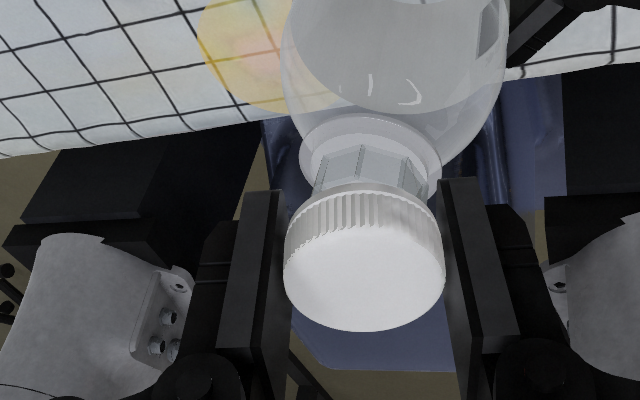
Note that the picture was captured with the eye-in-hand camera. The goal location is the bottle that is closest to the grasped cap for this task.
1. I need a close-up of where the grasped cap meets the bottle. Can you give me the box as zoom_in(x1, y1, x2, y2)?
zoom_in(270, 100, 510, 340)
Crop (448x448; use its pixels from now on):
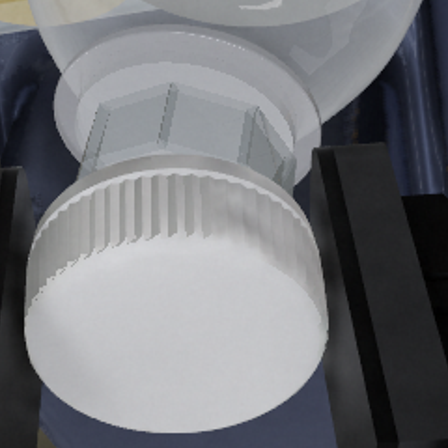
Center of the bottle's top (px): [176, 213]
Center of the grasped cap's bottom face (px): [172, 258]
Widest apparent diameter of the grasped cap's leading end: 284 px
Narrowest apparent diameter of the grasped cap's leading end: 196 px
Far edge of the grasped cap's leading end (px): [158, 348]
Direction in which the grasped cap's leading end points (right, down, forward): [0.02, -0.68, 0.73]
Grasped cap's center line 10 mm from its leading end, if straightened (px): [156, 340]
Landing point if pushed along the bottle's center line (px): [183, 199]
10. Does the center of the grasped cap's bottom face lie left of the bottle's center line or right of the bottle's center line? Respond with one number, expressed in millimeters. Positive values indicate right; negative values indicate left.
0.4
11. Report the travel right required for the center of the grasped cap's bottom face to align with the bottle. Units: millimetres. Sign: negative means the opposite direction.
-0.4
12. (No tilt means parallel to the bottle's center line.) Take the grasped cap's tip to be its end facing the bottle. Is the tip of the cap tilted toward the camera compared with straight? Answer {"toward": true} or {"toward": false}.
{"toward": false}
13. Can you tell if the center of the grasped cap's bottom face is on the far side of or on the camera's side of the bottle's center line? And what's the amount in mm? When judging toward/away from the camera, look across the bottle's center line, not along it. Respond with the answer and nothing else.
2.8 mm to the camera's side
